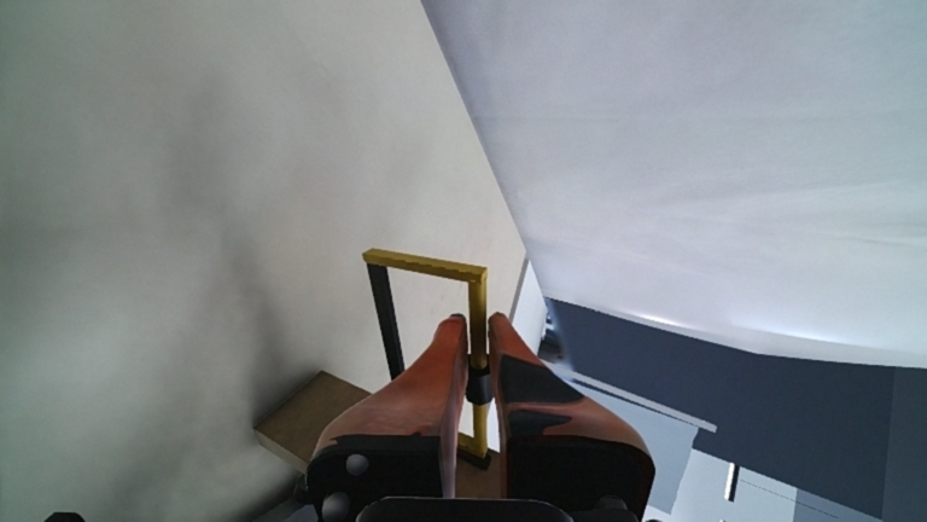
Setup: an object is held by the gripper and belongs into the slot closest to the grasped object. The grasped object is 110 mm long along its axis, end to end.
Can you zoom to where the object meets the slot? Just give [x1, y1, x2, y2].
[310, 130, 700, 520]
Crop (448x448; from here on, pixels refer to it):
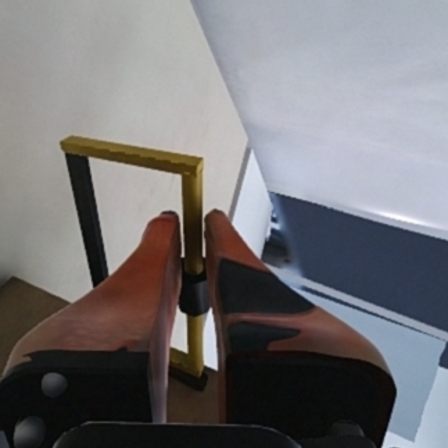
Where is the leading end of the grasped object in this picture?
(149, 349)
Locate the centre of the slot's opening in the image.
(151, 357)
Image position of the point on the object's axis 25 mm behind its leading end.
(145, 315)
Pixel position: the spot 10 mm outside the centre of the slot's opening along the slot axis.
(151, 343)
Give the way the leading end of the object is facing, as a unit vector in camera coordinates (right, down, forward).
[0.04, 0.89, 0.45]
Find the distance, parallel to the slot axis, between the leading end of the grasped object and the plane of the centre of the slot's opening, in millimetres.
2 mm
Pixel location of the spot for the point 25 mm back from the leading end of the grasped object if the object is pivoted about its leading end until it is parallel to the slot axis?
(149, 313)
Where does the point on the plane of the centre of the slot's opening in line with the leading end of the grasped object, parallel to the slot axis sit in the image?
(149, 352)
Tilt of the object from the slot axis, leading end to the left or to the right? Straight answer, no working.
right
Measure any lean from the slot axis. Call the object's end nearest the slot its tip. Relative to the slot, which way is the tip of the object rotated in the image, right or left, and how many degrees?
Right, 5 degrees
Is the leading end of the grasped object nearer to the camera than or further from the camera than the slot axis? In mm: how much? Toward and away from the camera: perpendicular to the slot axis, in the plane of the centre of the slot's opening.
2 mm further
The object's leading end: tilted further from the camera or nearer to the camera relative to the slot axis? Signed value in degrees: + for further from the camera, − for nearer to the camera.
1
